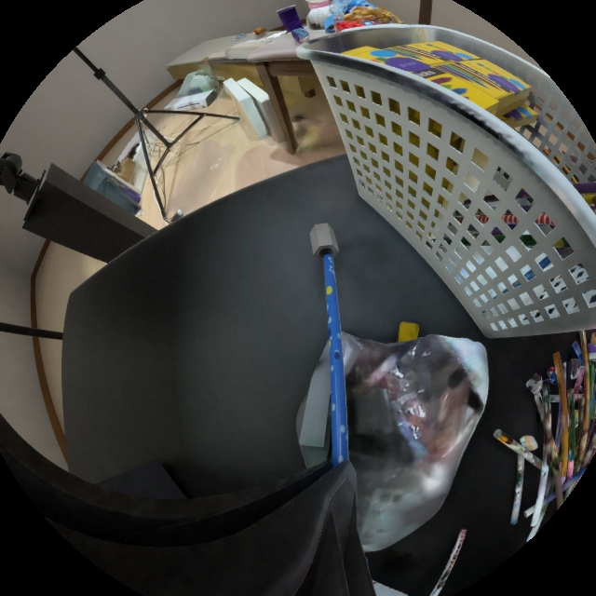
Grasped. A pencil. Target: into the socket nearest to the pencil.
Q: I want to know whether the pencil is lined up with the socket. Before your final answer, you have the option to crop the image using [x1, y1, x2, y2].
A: [270, 230, 370, 330]
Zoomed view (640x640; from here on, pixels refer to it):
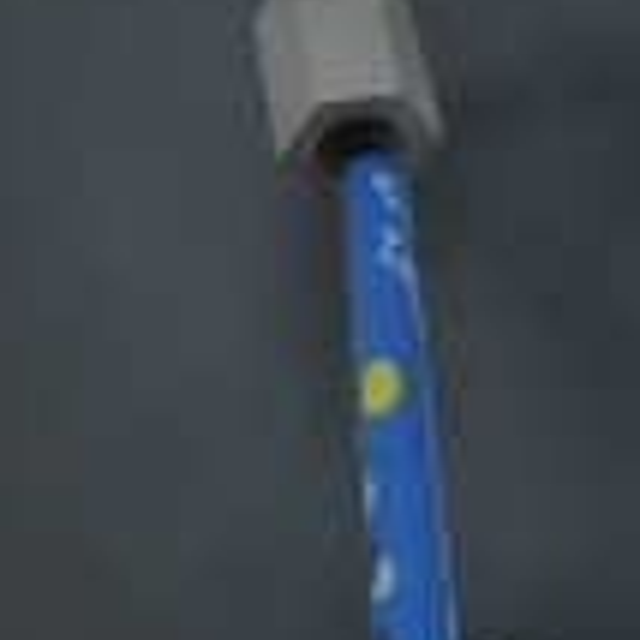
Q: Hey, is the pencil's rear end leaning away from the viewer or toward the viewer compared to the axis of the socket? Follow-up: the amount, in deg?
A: 9.0° toward
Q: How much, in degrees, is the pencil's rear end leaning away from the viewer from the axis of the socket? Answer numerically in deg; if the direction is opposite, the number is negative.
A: -9.0
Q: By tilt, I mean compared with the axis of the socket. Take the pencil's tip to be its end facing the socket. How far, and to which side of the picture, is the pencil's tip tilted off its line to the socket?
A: 3.6° to the right
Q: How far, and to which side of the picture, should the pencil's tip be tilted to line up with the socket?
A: 3.6° to the left
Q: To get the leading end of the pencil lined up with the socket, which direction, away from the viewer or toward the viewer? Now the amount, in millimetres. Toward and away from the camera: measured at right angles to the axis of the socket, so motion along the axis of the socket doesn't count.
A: 2.4 mm toward
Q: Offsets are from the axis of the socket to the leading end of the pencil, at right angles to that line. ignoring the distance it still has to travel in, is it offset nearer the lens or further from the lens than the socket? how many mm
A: further from the lens, 2.4 mm
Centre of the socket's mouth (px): [360, 149]
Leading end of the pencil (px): [372, 178]
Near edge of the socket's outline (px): [354, 116]
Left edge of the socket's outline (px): [314, 158]
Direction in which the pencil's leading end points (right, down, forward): [0.03, -0.75, 0.66]
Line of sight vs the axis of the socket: 46.4°
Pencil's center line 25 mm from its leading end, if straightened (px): [407, 352]
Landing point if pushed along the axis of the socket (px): [369, 162]
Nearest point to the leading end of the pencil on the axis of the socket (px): [364, 166]
